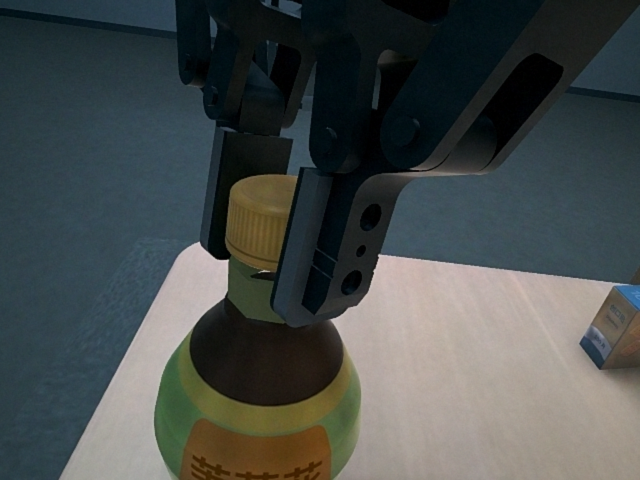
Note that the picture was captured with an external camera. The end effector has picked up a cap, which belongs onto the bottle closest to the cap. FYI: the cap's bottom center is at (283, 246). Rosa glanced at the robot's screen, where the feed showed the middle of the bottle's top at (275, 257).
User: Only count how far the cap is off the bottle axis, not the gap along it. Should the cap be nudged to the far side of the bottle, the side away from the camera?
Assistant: Yes
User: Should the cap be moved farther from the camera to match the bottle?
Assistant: Yes
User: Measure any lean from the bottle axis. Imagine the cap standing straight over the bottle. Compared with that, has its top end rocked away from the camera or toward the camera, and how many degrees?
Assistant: Away from the camera, 7 degrees.
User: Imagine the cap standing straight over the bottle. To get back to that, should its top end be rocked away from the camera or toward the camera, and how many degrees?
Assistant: Toward the camera, 7 degrees.
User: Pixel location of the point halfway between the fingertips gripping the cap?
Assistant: (273, 259)
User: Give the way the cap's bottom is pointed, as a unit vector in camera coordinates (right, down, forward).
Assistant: [-0.12, 0.90, 0.42]
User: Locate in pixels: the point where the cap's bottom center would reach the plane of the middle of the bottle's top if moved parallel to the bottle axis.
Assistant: (282, 261)
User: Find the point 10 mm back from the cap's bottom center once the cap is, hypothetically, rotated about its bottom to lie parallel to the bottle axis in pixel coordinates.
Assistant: (286, 215)
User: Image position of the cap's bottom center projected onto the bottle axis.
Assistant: (276, 243)
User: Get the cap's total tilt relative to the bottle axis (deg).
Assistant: 7
